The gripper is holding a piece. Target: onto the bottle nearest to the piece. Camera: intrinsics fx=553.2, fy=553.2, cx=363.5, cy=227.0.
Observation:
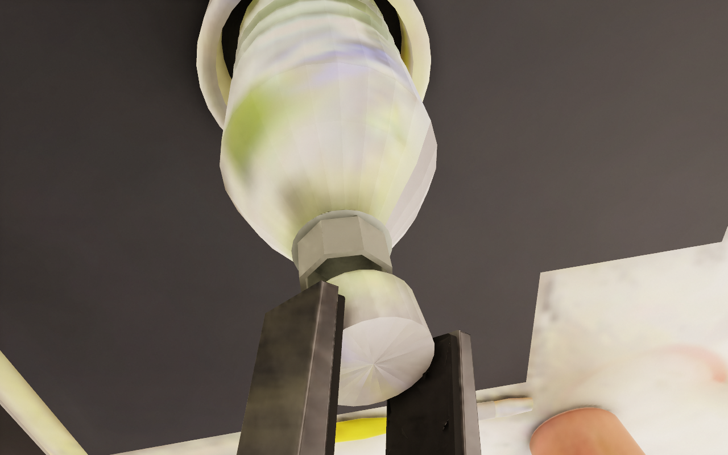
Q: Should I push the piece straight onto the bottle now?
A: No. Tilt the piece's back end 8 degrees to the left, pivoting on its leading end. Move the piece 1.2 mm to the left and 4.9 mm toward the viewer. Then guide it straight on.
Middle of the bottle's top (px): [346, 286]
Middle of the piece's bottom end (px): [355, 311]
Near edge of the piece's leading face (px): [349, 268]
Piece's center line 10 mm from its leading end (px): [366, 342]
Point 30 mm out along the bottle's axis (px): [360, 393]
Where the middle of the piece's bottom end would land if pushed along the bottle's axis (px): [353, 300]
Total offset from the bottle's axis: 5.1 mm
